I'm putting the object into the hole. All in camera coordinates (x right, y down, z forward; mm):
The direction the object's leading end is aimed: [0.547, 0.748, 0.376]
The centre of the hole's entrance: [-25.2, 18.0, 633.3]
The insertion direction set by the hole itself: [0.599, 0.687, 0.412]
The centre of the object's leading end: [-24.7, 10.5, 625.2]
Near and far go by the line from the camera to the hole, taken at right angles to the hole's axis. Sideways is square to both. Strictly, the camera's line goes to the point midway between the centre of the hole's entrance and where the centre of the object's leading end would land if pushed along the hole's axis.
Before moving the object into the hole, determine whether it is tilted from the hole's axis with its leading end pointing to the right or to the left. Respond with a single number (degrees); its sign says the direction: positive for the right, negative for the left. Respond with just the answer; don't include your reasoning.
-5

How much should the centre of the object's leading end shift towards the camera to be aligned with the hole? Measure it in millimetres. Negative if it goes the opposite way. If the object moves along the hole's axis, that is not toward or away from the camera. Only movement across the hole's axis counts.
-5

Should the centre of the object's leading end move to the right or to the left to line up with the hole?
Left
